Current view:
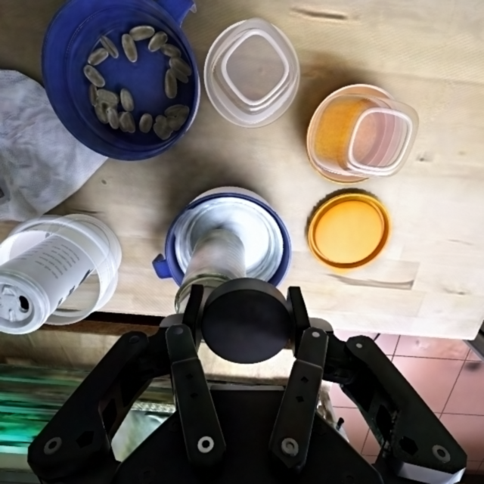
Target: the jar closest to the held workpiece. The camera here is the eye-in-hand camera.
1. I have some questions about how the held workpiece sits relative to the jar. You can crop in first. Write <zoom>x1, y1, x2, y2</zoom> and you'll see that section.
<zoom>130, 180, 350, 400</zoom>
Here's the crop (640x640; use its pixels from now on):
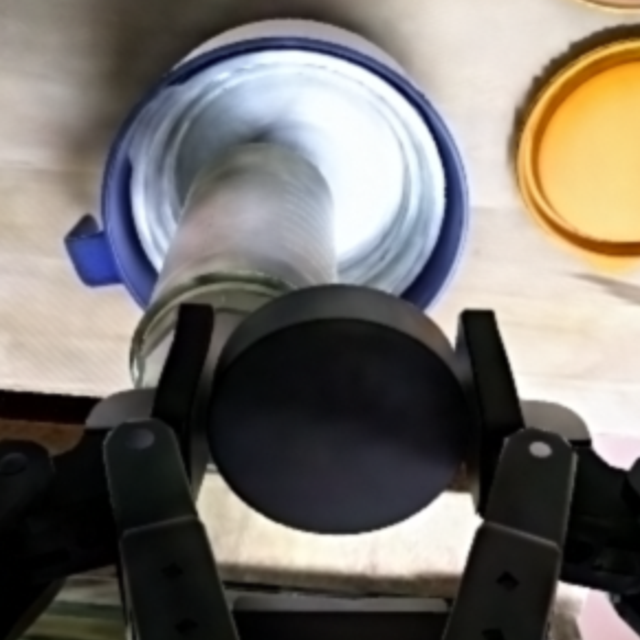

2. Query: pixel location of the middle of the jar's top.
[233, 394]

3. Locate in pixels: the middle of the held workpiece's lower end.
[337, 394]

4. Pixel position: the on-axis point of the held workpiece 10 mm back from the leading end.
[337, 425]

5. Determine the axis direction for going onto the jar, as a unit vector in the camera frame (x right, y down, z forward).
[0.00, -0.37, 0.93]

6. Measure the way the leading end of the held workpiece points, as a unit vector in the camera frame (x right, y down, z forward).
[0.01, -0.37, 0.93]

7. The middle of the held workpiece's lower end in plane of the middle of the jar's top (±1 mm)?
no

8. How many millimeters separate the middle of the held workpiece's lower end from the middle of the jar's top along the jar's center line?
16.6 mm

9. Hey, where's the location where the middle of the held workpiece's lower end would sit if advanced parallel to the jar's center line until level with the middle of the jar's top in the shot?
[336, 349]

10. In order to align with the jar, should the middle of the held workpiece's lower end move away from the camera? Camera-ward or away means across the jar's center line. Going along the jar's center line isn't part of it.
yes

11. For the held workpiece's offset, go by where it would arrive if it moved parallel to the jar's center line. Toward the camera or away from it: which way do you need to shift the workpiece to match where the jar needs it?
Away
